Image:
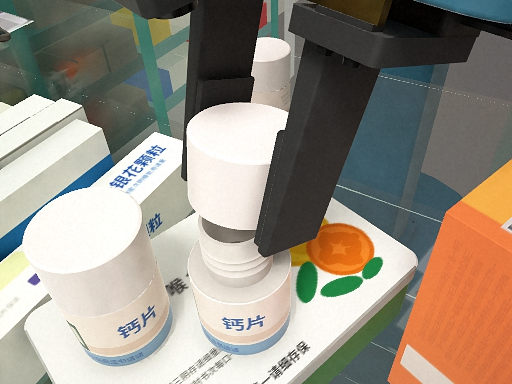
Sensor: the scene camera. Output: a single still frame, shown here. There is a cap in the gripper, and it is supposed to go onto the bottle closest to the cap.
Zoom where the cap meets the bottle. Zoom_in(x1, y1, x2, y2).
zoom_in(150, 120, 330, 300)
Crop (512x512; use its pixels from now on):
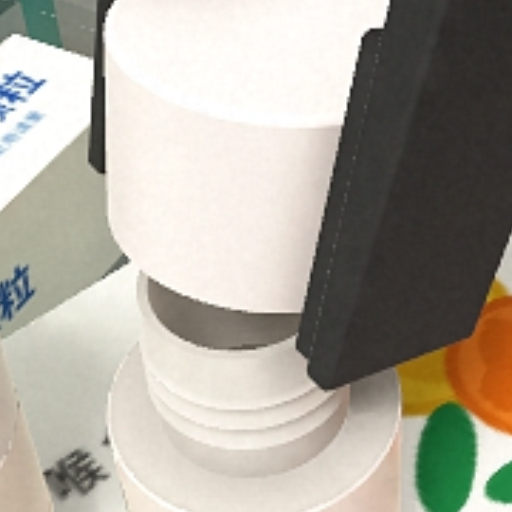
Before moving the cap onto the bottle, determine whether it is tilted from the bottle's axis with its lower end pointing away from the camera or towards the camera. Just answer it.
Towards
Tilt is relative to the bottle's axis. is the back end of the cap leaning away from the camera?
yes
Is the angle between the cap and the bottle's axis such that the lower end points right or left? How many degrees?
Left, 7.3°
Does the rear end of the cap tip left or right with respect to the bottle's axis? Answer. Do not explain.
Right
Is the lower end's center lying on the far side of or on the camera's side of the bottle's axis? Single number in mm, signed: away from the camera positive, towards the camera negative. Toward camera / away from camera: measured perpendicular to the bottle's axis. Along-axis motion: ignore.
7.9
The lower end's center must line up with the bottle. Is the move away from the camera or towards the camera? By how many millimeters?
Towards, 7.9 mm
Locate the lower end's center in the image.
(268, 209)
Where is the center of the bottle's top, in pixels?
(240, 278)
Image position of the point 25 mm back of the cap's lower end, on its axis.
(280, 36)
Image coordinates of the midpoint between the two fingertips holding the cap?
(269, 240)
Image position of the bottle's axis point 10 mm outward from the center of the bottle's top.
(234, 220)
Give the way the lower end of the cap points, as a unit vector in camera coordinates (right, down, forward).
[-0.07, 0.80, 0.59]
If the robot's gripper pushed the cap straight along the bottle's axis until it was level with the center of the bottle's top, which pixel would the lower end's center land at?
(270, 231)
